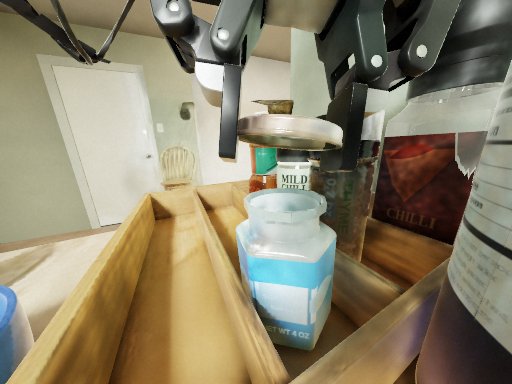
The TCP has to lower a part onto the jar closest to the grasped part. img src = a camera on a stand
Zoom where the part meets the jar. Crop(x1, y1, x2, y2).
crop(200, 60, 370, 230)
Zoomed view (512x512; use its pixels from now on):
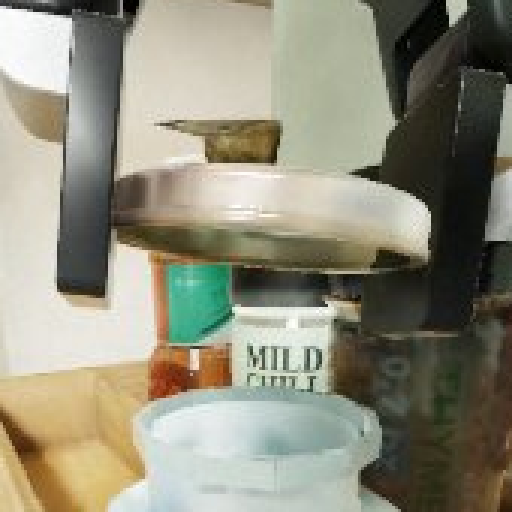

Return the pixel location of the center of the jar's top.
[252, 414]

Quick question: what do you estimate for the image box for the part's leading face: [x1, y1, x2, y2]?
[99, 222, 425, 273]

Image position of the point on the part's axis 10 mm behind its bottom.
[264, 188]

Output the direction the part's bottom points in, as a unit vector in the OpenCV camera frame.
[-0.11, 0.98, 0.18]

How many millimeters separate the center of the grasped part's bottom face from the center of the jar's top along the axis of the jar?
27 mm

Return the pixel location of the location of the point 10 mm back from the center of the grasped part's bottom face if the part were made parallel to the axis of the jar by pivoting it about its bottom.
[255, 187]

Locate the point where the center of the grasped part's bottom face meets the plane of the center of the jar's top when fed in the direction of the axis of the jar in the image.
[254, 414]

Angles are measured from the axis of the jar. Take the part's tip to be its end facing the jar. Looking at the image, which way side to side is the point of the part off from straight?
Left

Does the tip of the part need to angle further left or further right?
Further right

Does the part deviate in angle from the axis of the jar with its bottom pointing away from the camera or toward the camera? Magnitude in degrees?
6.3° toward

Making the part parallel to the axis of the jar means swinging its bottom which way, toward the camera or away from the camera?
Away

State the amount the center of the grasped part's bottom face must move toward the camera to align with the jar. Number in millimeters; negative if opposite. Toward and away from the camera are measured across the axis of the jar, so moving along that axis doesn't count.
0
